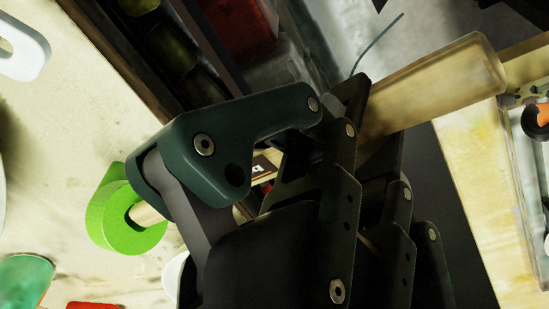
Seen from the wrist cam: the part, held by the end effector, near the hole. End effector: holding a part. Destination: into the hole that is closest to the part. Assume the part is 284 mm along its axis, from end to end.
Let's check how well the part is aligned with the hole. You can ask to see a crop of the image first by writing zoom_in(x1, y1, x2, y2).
zoom_in(90, 160, 190, 260)
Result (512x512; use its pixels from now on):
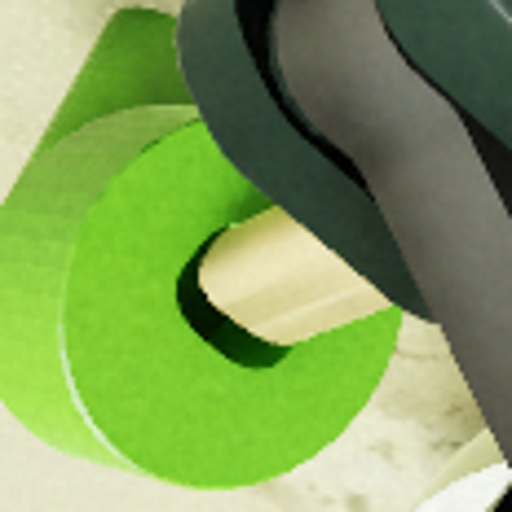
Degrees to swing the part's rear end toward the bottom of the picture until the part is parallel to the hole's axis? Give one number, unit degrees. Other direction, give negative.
14
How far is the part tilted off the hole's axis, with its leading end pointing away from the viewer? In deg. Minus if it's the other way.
10
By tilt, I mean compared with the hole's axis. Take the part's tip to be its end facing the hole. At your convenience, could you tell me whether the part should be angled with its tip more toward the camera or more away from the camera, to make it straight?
Toward
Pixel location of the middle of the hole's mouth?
[247, 298]
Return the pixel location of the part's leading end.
[263, 285]
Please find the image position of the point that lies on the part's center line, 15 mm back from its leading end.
[304, 268]
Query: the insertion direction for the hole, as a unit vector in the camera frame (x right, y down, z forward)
[-0.77, 0.02, 0.63]
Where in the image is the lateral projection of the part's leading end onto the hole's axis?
[265, 300]
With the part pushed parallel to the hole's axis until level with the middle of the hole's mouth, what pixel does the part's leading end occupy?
[245, 283]
